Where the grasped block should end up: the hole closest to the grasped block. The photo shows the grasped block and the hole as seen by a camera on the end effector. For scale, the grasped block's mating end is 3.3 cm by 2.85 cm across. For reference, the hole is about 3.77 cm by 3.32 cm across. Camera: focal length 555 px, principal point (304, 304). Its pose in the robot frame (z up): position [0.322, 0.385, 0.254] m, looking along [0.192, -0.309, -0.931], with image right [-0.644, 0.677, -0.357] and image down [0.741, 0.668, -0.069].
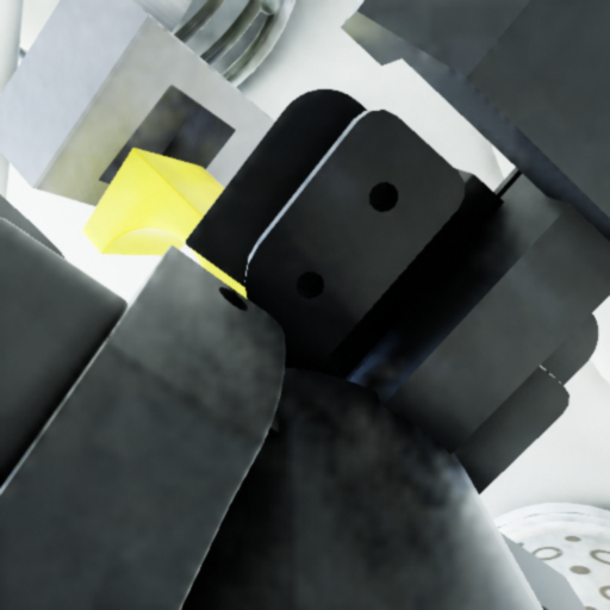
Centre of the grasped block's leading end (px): (144, 196)
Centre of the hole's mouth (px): (172, 152)
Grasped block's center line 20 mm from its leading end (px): (186, 239)
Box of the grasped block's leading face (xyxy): [79, 145, 202, 236]
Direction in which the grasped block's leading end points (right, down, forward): [-0.68, -0.67, 0.29]
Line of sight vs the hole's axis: 52.1°
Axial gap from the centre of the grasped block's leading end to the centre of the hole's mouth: 4.9 mm
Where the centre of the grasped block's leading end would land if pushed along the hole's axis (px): (135, 186)
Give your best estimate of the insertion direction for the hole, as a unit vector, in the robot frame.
[0.00, -1.00, 0.00]
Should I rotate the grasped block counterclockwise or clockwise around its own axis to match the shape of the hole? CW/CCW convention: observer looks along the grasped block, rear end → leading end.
Clockwise
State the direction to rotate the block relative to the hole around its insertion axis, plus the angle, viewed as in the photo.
clockwise, 7.3°
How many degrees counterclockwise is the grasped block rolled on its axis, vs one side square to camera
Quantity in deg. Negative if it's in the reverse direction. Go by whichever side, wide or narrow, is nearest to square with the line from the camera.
24.4
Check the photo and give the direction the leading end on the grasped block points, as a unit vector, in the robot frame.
[0.00, -1.00, 0.02]
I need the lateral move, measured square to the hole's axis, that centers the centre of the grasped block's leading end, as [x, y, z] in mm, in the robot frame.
[-14.7, 0.0, -4.4]
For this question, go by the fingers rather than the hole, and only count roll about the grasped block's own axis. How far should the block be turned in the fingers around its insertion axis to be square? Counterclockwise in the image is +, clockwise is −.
-7.1°
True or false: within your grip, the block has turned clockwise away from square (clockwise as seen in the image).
False
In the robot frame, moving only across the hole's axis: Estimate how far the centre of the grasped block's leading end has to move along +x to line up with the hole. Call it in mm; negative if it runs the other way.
-14.7
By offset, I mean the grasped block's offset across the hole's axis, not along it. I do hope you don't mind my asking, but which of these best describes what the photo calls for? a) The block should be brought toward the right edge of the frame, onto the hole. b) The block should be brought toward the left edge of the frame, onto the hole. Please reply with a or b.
a
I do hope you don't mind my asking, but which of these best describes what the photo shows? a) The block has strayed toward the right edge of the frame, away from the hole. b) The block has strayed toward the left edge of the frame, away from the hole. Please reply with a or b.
b
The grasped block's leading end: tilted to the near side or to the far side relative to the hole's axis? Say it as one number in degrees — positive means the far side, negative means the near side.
-0.9
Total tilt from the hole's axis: 1.0°
